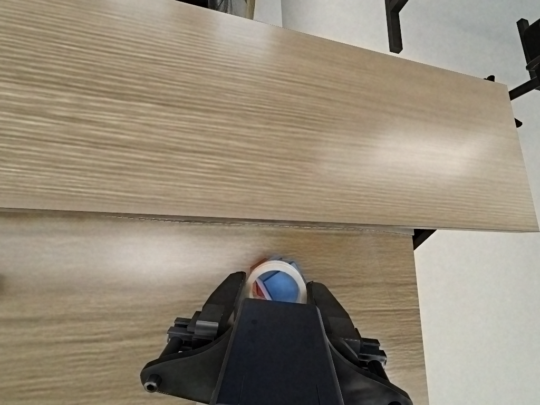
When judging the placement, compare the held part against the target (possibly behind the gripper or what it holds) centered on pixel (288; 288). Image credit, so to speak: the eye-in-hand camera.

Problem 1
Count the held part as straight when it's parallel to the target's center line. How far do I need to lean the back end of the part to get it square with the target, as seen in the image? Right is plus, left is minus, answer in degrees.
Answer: 14.1°
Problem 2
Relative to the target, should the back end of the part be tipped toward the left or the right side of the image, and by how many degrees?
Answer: Toward the right side, 14.1 degrees
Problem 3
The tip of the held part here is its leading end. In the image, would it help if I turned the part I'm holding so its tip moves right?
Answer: No
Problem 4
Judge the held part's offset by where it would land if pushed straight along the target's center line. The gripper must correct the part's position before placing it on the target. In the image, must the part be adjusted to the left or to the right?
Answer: To the right
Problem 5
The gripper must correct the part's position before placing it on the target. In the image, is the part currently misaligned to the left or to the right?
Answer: To the left
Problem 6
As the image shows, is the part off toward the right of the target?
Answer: No
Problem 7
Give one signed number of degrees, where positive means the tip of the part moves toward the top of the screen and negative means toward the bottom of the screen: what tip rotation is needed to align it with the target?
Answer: -4.6
